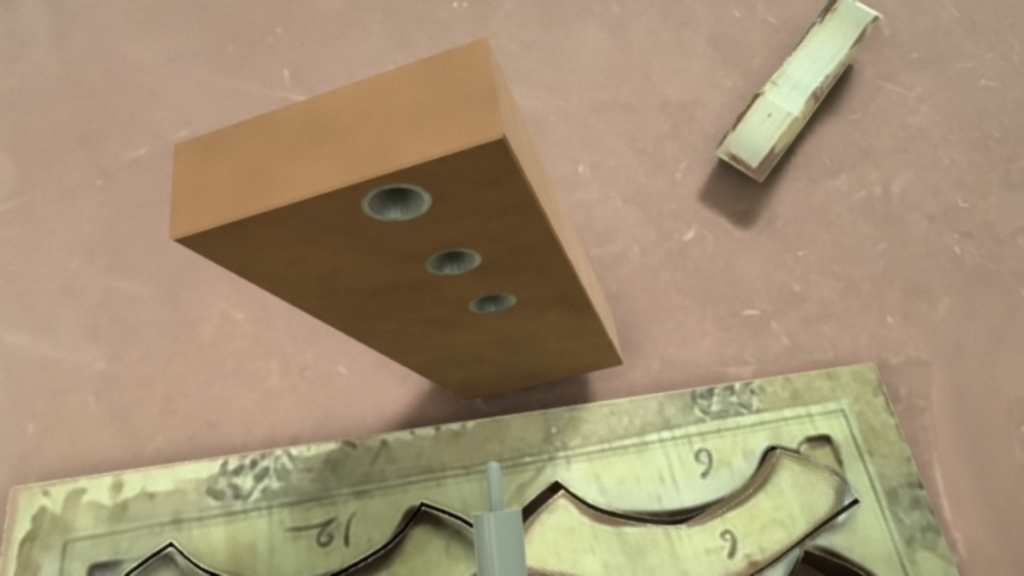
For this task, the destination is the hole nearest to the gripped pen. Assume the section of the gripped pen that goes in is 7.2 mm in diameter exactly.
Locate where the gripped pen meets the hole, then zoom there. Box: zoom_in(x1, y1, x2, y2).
zoom_in(250, 116, 710, 576)
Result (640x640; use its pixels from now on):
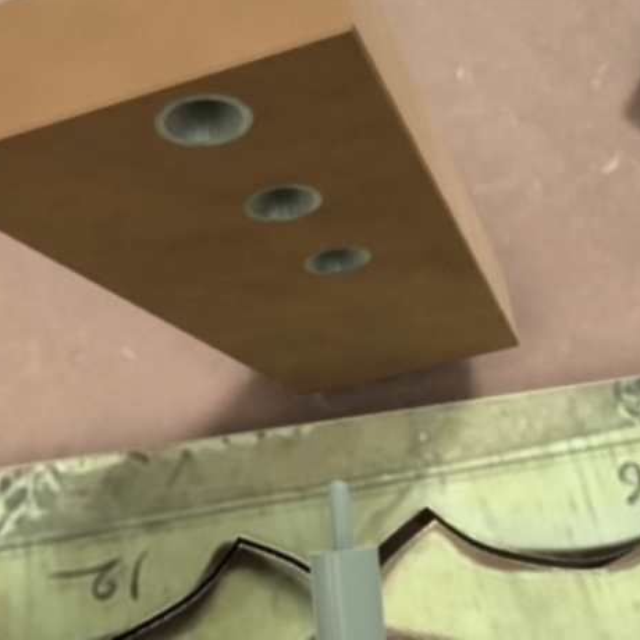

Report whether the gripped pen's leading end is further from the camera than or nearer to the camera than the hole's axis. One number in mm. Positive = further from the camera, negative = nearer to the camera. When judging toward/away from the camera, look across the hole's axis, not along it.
-2.0

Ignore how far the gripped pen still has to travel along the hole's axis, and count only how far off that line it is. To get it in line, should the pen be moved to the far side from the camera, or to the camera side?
To the far side from the camera, 2.0 mm.

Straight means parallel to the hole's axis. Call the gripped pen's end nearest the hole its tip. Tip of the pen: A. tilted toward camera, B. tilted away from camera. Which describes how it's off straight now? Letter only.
A

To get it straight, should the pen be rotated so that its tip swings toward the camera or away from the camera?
Away from the camera

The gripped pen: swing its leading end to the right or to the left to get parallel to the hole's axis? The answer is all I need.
Left

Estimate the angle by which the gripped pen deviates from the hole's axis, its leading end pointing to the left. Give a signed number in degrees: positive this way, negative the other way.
-3.3

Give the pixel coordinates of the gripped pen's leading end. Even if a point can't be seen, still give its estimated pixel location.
(337, 479)

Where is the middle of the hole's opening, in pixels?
(282, 203)

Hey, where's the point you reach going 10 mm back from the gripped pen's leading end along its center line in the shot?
(345, 578)

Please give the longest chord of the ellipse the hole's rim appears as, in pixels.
65 px

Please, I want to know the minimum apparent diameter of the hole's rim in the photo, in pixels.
29 px

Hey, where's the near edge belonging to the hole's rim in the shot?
(280, 188)

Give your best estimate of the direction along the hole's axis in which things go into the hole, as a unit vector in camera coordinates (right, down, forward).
[-0.16, -0.91, 0.39]

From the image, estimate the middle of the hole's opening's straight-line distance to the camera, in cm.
11.3 cm

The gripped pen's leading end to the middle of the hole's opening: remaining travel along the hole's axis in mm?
34.6 mm

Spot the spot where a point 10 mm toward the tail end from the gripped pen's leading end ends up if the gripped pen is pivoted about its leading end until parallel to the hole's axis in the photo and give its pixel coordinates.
(351, 577)
